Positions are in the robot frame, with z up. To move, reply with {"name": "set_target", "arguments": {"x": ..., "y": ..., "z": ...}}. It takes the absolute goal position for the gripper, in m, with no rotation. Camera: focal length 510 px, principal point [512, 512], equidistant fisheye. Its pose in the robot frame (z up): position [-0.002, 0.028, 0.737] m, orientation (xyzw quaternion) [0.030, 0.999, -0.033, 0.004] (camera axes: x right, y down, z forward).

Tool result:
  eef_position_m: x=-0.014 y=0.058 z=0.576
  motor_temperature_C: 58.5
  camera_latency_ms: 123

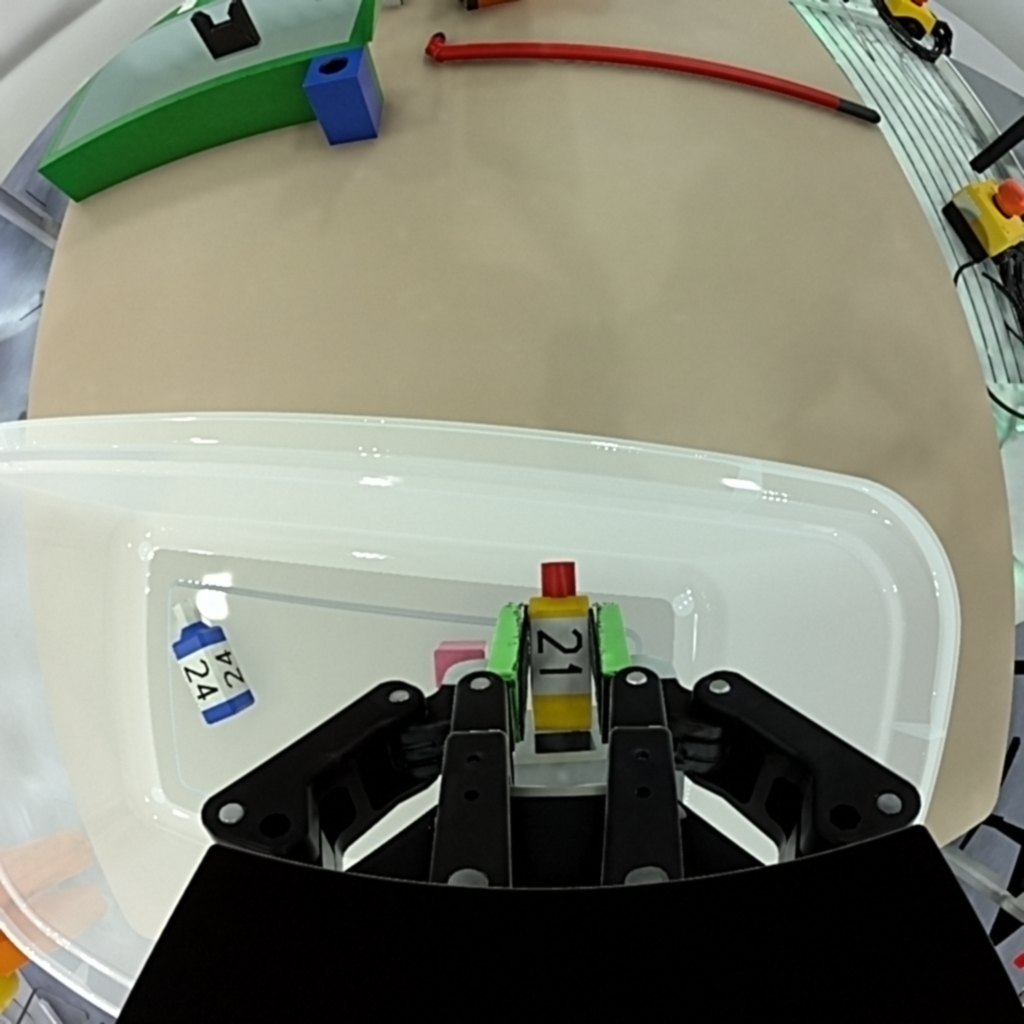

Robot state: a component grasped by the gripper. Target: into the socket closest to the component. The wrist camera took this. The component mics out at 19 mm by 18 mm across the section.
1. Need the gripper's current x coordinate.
-0.014 m
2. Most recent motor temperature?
58.5 C
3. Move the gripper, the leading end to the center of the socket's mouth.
{"name": "set_target", "arguments": {"x": -0.015, "y": 0.064, "z": 0.570}}
